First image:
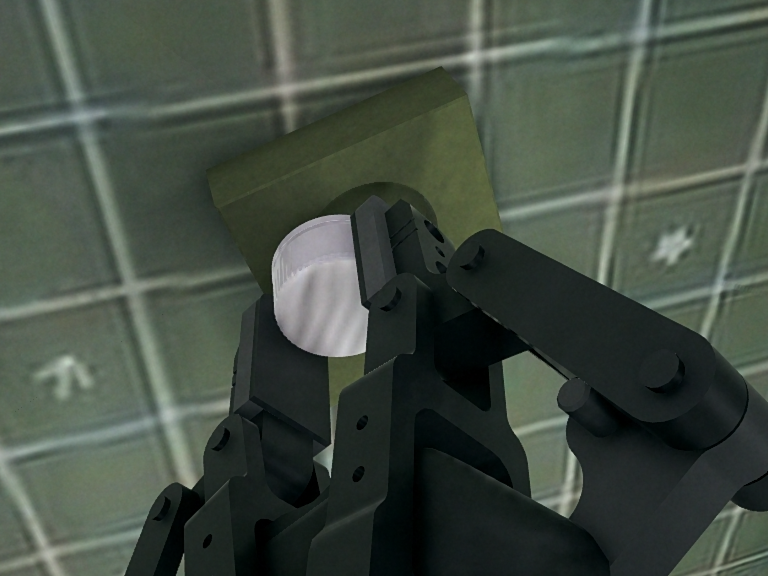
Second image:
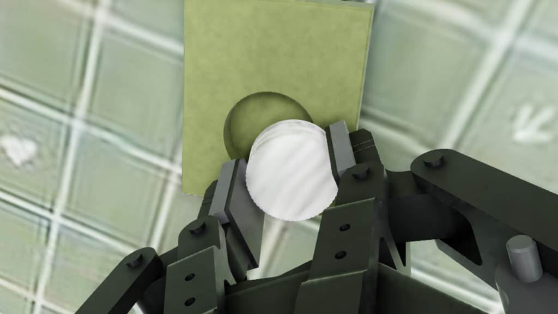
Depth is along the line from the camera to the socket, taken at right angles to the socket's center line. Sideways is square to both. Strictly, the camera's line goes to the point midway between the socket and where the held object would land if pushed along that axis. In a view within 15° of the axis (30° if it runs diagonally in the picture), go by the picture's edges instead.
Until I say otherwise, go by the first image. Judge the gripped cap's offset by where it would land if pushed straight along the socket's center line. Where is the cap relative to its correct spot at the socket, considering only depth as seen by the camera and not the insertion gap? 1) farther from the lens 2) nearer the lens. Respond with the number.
2
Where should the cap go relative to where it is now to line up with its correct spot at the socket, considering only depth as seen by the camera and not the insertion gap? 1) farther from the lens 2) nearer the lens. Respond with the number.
1
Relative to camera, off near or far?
Near
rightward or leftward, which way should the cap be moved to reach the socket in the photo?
rightward
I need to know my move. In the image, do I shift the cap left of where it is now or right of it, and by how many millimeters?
Right of it, 10.9 mm
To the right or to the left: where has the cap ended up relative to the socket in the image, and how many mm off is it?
To the left, 10.9 mm
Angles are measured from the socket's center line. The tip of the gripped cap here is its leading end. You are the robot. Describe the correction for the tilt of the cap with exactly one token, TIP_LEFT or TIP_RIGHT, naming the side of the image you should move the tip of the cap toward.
TIP_LEFT
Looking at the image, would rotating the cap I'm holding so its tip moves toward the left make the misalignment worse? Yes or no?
No
